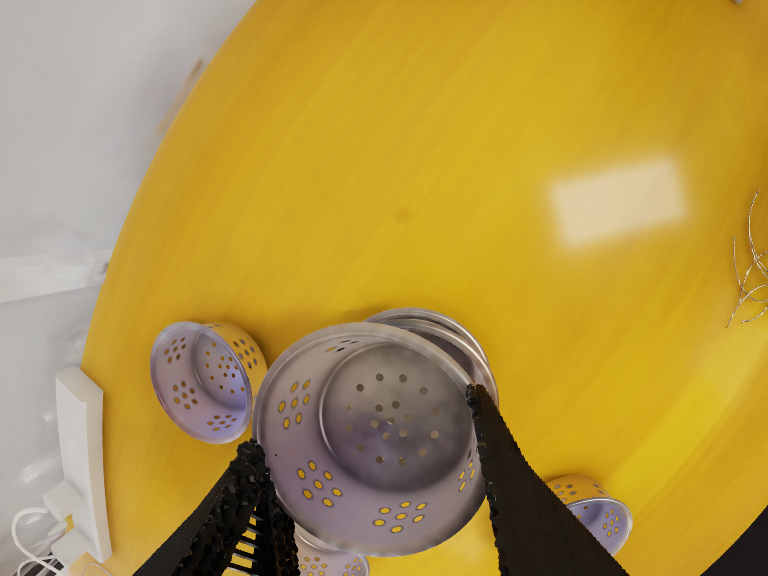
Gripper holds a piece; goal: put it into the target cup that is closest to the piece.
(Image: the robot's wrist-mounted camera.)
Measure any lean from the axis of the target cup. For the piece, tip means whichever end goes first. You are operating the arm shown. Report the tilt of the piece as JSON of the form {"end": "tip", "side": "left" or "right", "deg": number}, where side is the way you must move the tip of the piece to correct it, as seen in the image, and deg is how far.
{"end": "tip", "side": "left", "deg": 8}
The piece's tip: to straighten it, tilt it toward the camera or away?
Toward, by 11°.
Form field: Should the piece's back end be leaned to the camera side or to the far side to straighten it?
The back end should be leaned 11° to the far side.
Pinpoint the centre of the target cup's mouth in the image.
[404, 411]
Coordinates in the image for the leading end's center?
[391, 420]
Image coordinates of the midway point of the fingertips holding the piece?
[362, 424]
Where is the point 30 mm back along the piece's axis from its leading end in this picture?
[367, 446]
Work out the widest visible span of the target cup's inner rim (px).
170 px
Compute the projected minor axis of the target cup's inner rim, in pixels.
149 px
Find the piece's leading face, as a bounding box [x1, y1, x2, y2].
[319, 342, 471, 490]
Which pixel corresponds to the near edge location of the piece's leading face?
[413, 345]
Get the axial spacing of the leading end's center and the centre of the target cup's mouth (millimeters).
8.7 mm
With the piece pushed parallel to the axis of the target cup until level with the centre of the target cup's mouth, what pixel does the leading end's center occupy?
[394, 410]
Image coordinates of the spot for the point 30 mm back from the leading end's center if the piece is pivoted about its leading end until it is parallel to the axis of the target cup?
[377, 465]
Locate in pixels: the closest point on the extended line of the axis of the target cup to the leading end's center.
[402, 422]
